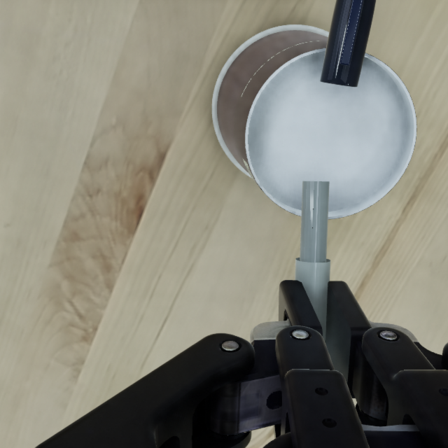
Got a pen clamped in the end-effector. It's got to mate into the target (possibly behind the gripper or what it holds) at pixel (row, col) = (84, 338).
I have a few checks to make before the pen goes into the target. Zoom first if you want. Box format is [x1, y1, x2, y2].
[198, 50, 448, 300]
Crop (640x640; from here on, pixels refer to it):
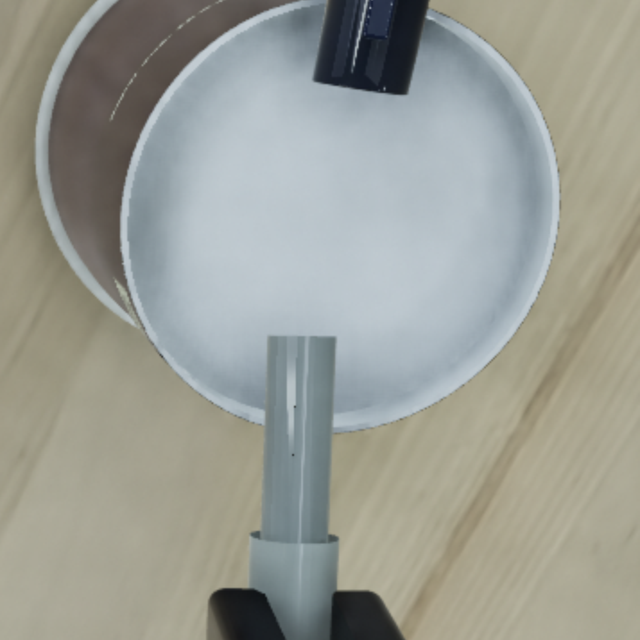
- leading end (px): [301, 336]
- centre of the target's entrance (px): [359, 89]
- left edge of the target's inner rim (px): [318, 83]
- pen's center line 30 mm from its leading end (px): [293, 561]
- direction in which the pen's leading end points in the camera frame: [0.02, -1.00, -0.09]
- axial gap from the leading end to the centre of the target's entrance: 31.6 mm
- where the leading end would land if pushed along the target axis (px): [353, 89]
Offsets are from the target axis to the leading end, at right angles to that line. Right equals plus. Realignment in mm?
0.7 mm
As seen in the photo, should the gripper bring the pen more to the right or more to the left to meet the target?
It should bring it more to the right.
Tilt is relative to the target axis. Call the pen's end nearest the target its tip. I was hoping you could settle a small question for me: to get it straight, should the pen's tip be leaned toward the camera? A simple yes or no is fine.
Yes
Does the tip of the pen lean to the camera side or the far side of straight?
It leans to the far side, by 11.3°.
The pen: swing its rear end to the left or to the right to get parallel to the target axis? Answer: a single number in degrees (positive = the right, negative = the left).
-9.5
